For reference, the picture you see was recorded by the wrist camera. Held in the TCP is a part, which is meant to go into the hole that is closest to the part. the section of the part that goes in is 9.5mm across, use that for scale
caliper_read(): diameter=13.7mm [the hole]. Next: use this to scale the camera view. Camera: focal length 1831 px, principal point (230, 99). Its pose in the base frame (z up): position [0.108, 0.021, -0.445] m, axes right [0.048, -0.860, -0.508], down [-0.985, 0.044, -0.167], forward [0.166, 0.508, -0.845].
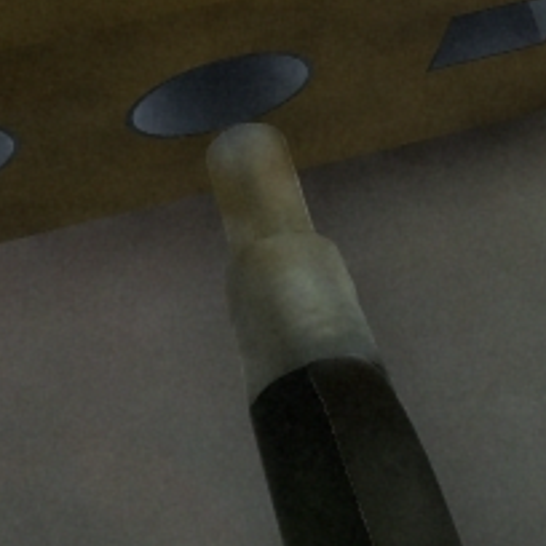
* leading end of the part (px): (244, 147)
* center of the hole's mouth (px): (220, 96)
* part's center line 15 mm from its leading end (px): (296, 309)
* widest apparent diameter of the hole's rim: 181 px
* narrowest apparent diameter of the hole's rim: 63 px
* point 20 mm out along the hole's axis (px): (297, 346)
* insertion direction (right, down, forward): [-0.28, -0.90, 0.34]
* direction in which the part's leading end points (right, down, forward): [-0.23, -0.73, 0.64]
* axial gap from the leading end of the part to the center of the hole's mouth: 4 mm
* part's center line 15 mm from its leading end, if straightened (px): (303, 336)
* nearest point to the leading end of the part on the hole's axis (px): (236, 149)
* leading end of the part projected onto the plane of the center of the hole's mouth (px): (228, 93)

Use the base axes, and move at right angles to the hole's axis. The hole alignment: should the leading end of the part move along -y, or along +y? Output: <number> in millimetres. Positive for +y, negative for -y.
1

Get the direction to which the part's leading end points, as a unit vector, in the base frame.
[0.82, 0.49, -0.30]

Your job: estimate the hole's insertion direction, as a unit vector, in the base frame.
[0.93, 0.37, 0.00]

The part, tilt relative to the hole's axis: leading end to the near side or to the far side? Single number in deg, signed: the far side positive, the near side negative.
20

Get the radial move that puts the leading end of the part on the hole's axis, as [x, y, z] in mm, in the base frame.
[-0.2, 0.5, 0.2]
